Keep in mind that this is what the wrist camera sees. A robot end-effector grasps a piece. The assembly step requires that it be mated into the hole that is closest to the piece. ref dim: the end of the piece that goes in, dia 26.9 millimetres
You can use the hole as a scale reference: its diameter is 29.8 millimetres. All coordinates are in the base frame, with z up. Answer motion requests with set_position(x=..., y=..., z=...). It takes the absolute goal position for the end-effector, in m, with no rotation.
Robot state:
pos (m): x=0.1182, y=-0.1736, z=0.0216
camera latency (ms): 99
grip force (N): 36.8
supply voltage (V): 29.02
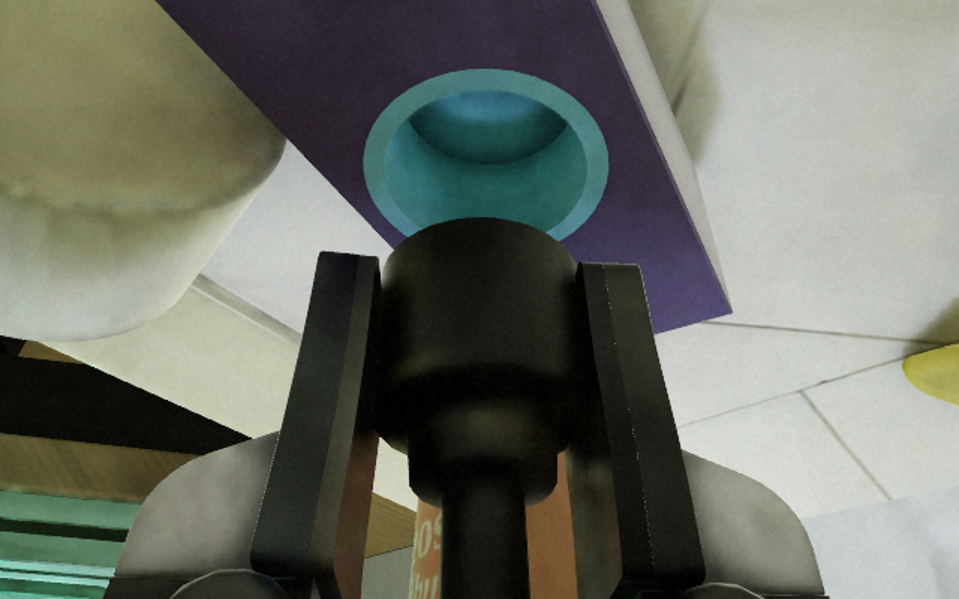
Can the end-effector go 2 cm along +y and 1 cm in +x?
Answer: set_position(x=0.1282, y=-0.1536, z=0.0216)
